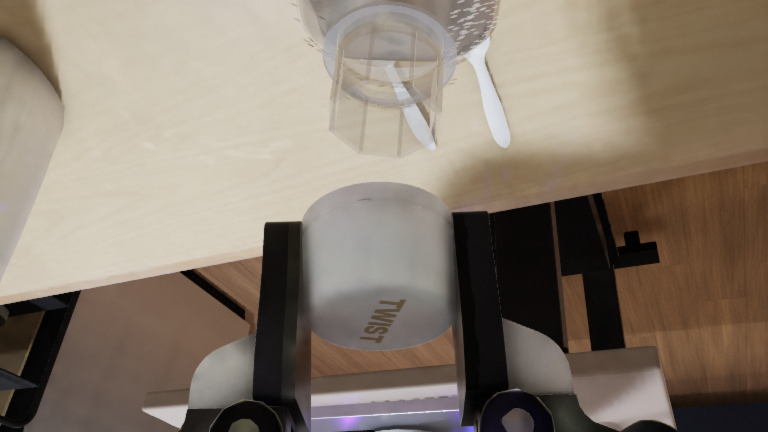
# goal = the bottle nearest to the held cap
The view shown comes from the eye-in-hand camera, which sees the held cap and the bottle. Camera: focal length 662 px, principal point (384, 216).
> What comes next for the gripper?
Swing the held cap's tail end 6° to the left, pivoting on its leading end. Move the held cap 5.3 mm toward the viewer. Then push it straight on.
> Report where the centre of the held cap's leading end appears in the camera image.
(377, 228)
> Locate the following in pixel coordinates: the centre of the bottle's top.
(384, 121)
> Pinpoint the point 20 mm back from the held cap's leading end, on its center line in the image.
(379, 313)
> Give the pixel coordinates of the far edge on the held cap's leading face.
(373, 267)
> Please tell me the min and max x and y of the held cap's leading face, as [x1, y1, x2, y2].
[301, 181, 453, 266]
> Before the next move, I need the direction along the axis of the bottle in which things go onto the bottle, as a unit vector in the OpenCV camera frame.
[0.07, -0.83, 0.56]
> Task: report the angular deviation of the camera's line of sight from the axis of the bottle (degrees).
48°
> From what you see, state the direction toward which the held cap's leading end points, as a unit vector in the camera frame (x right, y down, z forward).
[-0.03, -0.82, 0.58]
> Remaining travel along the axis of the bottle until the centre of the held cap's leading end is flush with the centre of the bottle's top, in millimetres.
25.4 mm
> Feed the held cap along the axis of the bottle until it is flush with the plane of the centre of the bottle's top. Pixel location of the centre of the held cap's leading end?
(385, 137)
